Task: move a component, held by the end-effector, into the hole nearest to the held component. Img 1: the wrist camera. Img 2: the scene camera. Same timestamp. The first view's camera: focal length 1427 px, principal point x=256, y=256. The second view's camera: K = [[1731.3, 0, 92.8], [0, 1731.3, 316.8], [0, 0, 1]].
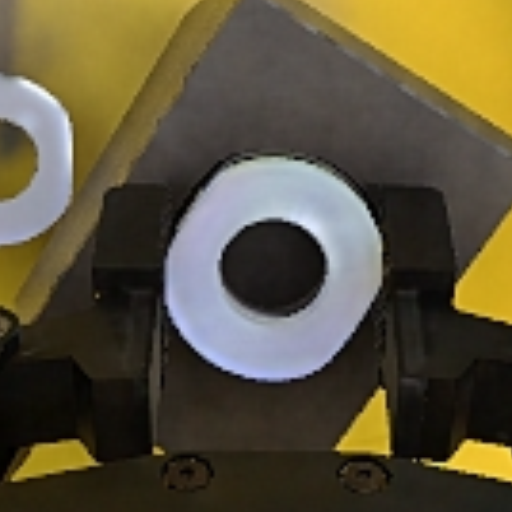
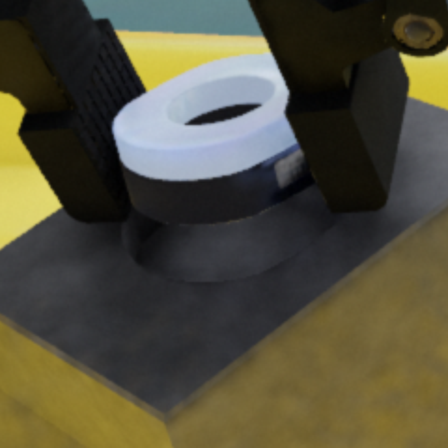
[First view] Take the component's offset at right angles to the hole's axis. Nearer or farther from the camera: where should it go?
farther

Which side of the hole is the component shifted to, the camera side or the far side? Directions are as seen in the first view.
The camera side, 2.1 mm.

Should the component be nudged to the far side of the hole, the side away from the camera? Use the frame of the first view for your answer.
Yes

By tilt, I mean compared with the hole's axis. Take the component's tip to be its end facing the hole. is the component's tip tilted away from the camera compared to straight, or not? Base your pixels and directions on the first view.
yes

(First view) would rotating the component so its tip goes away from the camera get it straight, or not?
no

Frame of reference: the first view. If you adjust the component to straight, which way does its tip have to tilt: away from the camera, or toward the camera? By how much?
Toward the camera, 8 degrees
